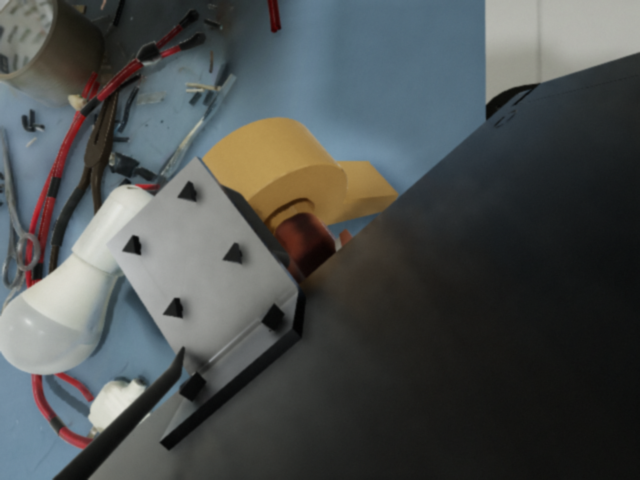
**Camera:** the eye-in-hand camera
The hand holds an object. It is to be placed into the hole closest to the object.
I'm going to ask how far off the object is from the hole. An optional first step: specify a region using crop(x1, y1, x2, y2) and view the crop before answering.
crop(220, 180, 350, 310)
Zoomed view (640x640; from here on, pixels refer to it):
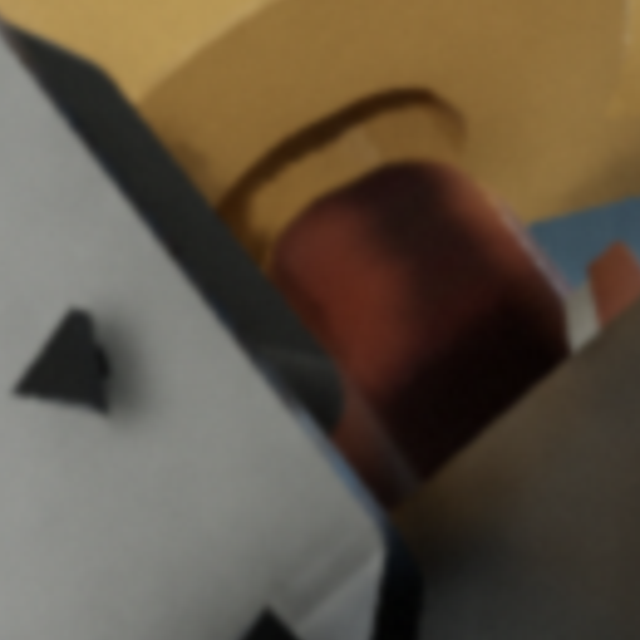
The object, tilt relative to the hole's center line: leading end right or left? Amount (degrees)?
1 deg right
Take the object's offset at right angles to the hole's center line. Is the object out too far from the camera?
Yes
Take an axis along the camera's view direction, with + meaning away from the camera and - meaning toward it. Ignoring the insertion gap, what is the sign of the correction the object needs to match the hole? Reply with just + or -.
-
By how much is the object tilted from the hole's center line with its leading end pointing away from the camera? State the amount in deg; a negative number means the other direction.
+4
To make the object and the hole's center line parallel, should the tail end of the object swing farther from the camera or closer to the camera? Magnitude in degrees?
4 deg farther
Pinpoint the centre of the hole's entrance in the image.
[330, 206]
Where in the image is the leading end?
[350, 237]
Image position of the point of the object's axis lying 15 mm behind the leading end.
[436, 357]
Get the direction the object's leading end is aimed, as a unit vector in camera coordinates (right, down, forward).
[-0.53, -0.71, 0.46]
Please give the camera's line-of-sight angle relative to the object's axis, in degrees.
59
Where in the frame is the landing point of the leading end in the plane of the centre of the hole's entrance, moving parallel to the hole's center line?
[345, 230]
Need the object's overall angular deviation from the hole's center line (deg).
4
